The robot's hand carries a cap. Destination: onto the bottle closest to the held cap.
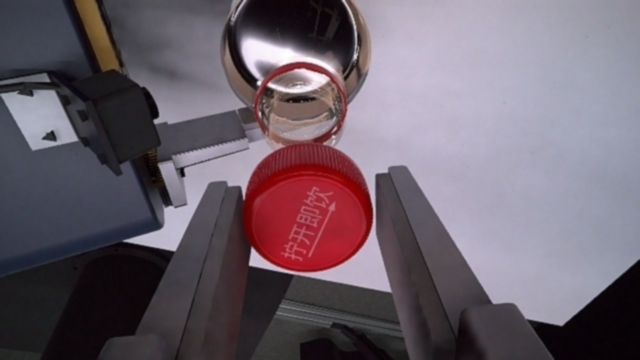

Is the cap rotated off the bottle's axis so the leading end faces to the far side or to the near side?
Far side
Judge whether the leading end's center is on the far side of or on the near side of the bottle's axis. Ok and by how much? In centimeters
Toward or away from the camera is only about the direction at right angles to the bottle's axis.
Far side, 0.05 cm
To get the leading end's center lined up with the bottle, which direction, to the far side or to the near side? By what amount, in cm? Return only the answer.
Near side, 0.05 cm
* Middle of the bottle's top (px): (302, 128)
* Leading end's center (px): (307, 196)
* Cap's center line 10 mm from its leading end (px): (308, 219)
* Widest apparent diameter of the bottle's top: 82 px
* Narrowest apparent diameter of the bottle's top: 71 px
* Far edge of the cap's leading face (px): (311, 244)
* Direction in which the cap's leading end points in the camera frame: [-0.05, -0.48, 0.87]
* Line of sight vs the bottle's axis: 30 degrees
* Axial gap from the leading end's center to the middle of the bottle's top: 3.23 cm
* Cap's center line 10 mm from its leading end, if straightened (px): (309, 224)
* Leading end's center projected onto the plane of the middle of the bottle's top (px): (302, 130)
